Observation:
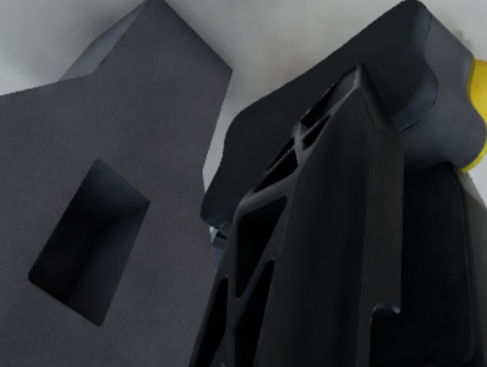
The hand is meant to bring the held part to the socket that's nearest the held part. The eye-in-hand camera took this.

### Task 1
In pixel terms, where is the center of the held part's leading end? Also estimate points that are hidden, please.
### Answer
(239, 185)
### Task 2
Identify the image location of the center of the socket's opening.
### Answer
(97, 233)
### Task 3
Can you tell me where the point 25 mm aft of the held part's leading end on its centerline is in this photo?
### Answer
(303, 148)
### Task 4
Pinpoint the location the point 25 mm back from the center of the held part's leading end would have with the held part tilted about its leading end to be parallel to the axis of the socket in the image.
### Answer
(312, 144)
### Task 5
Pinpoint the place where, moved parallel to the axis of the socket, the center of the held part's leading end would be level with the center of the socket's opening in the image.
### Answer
(155, 232)
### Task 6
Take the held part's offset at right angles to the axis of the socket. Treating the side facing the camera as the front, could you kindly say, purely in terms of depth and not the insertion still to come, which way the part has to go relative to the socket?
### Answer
Toward the front
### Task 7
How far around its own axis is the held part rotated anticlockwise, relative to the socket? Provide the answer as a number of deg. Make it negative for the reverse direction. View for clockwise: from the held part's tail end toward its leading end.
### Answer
1
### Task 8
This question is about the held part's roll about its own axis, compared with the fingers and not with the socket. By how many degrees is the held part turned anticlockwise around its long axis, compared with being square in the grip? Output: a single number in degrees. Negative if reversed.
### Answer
0
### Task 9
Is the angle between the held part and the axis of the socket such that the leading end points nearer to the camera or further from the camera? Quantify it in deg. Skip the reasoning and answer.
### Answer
11° further
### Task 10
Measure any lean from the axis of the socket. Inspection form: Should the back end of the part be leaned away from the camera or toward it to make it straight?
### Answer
The back end should be leaned 11° away from the camera.
